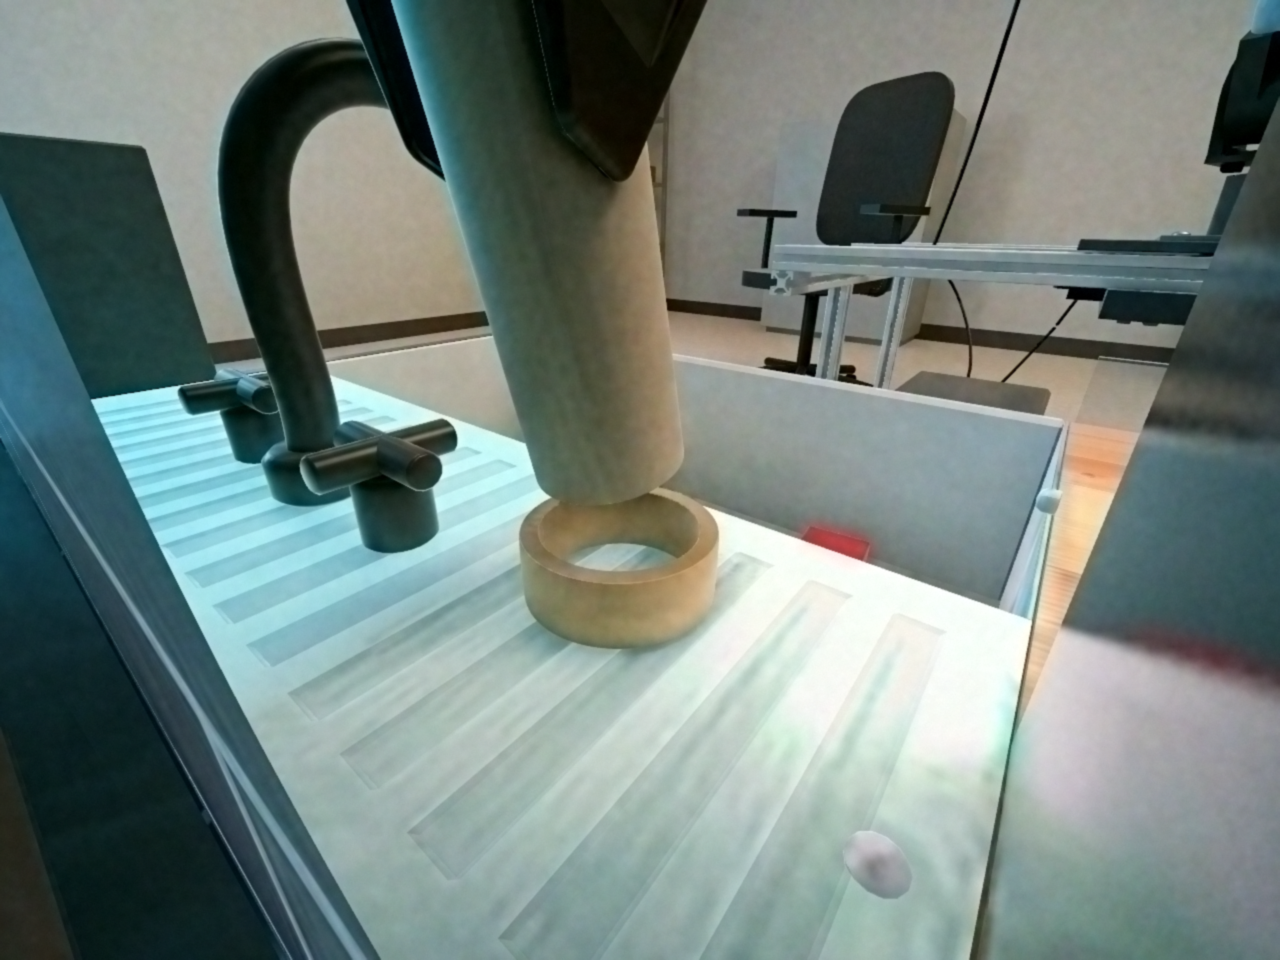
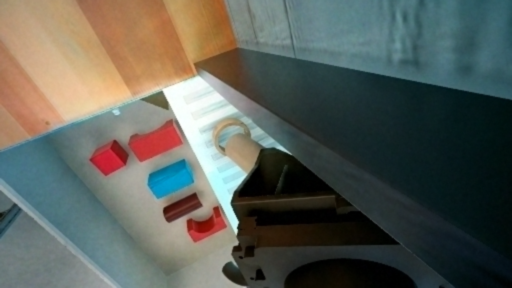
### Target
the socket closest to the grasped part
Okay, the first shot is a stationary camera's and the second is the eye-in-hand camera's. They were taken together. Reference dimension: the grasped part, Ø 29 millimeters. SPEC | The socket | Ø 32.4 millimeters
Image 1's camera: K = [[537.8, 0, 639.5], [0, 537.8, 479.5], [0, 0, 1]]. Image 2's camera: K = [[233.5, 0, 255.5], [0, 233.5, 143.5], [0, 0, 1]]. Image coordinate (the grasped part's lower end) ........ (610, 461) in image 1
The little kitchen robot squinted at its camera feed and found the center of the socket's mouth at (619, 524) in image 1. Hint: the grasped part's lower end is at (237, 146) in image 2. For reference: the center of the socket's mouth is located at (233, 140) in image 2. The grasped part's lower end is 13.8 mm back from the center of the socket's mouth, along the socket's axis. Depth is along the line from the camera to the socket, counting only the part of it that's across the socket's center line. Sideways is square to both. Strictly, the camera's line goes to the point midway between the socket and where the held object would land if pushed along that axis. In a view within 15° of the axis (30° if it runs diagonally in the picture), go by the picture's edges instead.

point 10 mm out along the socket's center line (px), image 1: (619, 480)
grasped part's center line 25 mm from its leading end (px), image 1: (584, 337)
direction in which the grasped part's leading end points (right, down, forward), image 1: [0.15, 0.83, 0.54]
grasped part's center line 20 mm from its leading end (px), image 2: (247, 153)
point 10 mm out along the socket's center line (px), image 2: (235, 143)
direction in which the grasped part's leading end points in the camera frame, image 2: [-0.52, -0.34, 0.78]
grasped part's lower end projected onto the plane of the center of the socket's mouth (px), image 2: (234, 141)
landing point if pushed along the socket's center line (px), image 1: (610, 523)
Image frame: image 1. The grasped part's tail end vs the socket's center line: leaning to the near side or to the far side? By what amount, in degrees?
8° to the near side
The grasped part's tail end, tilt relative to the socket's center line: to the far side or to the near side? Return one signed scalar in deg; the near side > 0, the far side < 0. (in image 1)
8
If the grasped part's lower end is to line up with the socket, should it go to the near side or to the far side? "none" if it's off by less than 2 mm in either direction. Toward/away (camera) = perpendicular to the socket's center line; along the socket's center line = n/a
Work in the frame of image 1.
none
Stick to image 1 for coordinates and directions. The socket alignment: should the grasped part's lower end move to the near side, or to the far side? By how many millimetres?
1 mm to the near side
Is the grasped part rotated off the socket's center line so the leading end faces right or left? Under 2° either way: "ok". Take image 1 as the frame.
right
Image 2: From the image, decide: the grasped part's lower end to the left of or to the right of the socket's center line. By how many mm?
0 mm
